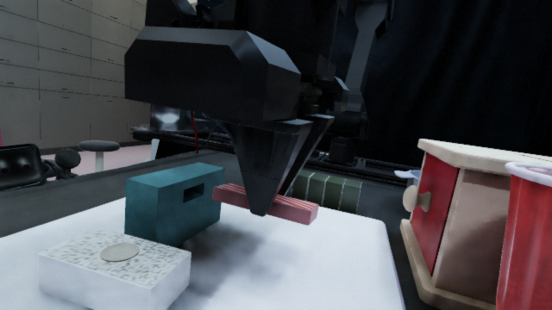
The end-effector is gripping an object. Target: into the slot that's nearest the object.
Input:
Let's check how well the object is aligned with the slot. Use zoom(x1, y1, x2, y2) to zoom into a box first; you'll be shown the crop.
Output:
zoom(160, 80, 360, 280)
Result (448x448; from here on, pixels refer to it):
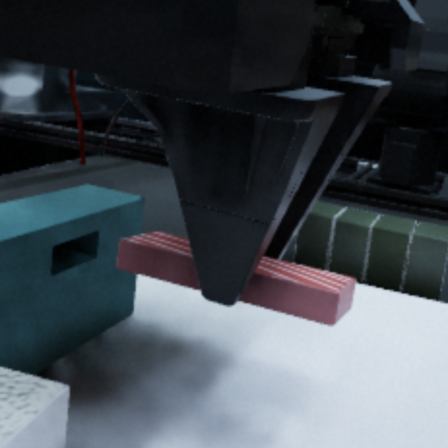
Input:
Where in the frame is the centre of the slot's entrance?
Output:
(76, 252)
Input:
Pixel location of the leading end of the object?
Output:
(137, 248)
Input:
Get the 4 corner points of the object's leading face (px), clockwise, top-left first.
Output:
(118, 238), (157, 230), (153, 257), (113, 268)
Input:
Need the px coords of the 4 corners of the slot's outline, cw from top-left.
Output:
(52, 246), (99, 230), (97, 257), (50, 276)
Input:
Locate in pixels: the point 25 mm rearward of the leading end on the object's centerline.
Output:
(200, 264)
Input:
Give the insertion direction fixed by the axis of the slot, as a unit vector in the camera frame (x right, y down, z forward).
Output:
[-0.93, -0.18, 0.34]
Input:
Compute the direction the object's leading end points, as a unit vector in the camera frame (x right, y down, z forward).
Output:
[-0.92, -0.17, 0.36]
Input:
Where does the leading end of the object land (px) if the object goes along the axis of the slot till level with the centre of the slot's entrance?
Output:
(83, 234)
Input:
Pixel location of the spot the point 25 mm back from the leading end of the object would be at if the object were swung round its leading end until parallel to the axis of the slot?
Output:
(200, 265)
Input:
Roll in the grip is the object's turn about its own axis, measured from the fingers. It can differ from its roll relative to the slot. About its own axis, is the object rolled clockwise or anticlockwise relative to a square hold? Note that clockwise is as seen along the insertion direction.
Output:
clockwise
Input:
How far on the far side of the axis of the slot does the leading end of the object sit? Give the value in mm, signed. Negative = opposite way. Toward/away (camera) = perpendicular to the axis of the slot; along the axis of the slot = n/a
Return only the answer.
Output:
1
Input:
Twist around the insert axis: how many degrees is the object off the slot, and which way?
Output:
6°, clockwise
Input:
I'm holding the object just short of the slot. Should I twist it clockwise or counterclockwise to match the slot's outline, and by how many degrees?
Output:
Counterclockwise, 6 degrees.
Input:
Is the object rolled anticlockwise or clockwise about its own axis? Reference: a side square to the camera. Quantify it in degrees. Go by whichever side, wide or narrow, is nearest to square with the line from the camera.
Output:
15° anticlockwise
